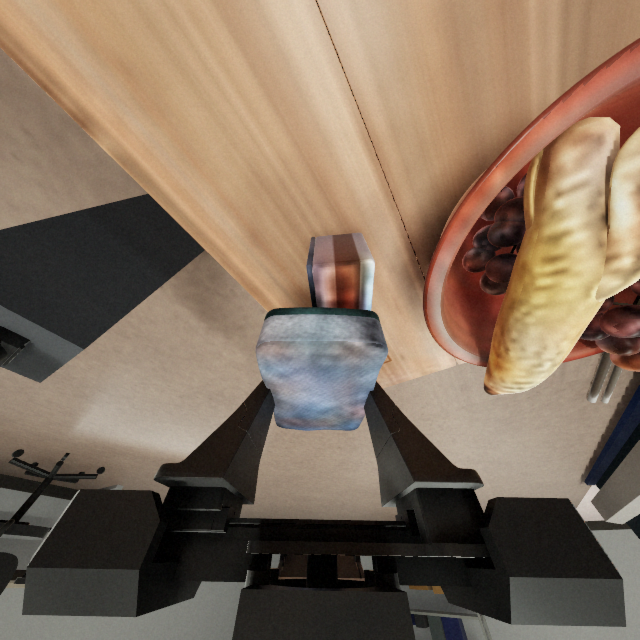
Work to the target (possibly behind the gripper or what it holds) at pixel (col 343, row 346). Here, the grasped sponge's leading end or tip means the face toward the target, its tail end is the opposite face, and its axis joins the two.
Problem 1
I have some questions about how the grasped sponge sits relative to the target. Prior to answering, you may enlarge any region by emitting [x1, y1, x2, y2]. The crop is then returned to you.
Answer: [180, 190, 450, 460]
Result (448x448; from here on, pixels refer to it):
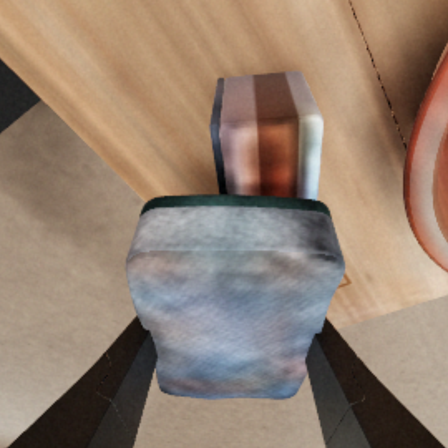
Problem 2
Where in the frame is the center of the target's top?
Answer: (271, 259)
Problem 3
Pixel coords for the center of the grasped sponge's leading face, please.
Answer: (232, 288)
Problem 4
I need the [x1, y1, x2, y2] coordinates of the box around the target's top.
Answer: [207, 115, 325, 341]
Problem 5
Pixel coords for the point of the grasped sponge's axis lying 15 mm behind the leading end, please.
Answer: (231, 318)
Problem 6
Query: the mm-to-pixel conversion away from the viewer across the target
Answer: 1.5
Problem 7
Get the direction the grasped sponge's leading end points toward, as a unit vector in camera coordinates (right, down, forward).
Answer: [0.01, -0.67, 0.74]
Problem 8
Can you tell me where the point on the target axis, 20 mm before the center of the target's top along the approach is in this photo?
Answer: (274, 294)
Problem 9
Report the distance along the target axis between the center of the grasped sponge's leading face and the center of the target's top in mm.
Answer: 15 mm
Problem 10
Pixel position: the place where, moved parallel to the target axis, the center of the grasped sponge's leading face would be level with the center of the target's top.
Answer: (233, 264)
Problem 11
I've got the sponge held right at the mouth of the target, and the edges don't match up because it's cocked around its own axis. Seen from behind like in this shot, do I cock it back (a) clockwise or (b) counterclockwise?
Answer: b
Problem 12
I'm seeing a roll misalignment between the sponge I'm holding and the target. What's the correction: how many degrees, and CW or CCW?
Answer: 6.5° CCW
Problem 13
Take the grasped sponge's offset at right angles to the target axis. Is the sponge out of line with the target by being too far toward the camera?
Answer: No
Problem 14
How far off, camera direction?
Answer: 2 mm too far from the camera.
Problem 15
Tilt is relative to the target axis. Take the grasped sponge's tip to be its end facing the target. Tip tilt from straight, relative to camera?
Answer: 3.1° toward the camera.
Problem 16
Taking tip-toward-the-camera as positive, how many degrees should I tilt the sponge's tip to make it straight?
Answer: -3.1 degrees
